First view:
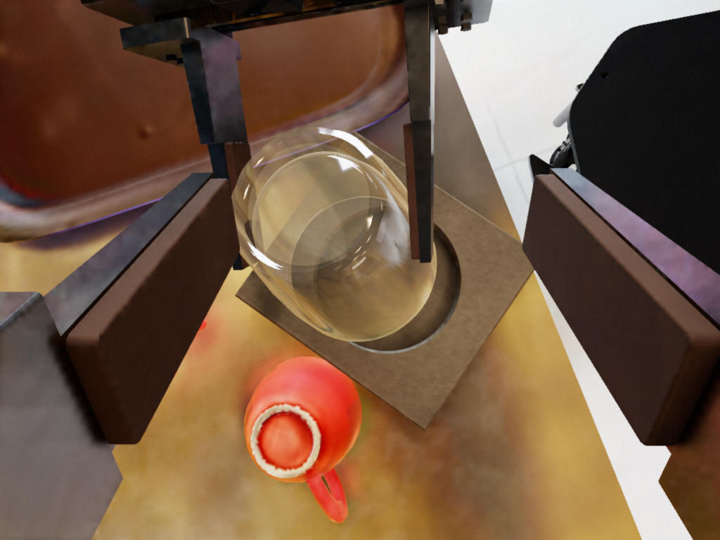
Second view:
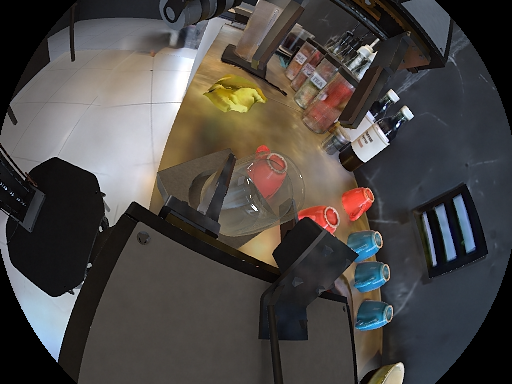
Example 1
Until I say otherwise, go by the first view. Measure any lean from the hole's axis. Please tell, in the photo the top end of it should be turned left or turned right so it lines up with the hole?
right
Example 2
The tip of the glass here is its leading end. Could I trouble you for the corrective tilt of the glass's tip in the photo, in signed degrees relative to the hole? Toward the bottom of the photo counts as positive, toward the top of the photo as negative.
-10°
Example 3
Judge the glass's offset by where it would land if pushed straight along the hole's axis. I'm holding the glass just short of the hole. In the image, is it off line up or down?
up
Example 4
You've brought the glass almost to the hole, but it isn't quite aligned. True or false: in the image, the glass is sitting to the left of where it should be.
True
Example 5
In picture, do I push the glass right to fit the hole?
Yes
